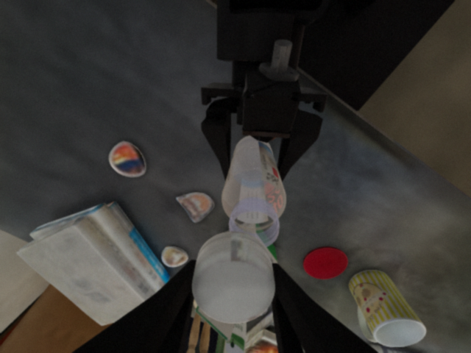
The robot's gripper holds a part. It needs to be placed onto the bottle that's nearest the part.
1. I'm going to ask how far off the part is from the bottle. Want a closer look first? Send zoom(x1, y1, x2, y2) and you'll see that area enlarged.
zoom(150, 190, 290, 330)
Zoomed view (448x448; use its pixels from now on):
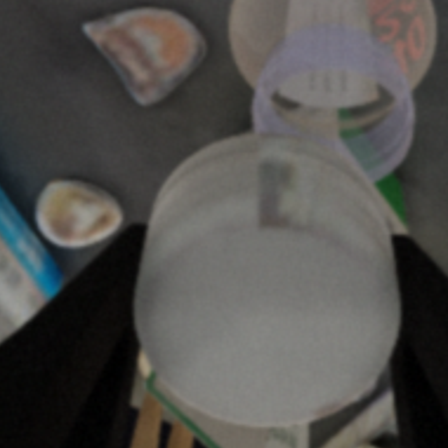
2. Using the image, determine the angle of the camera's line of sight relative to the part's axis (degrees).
38 degrees
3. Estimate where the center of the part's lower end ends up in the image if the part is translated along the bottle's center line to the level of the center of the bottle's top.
(280,129)
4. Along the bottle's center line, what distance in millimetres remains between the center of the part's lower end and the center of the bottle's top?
28.6 mm
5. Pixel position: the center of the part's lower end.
(268,234)
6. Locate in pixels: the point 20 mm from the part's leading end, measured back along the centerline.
(266,326)
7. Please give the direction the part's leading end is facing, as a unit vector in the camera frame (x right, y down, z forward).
[0.01, -0.23, 0.97]
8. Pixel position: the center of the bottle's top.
(332,132)
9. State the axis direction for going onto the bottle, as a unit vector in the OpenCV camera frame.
[0.08, -0.40, 0.91]
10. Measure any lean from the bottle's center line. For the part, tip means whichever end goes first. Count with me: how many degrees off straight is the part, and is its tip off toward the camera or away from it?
10 degrees, away from the camera.
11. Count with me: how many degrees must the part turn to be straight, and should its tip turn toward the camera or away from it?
10 degrees, toward the camera.
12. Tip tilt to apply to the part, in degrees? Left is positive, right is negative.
-4°
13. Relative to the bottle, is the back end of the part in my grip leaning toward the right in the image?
Yes
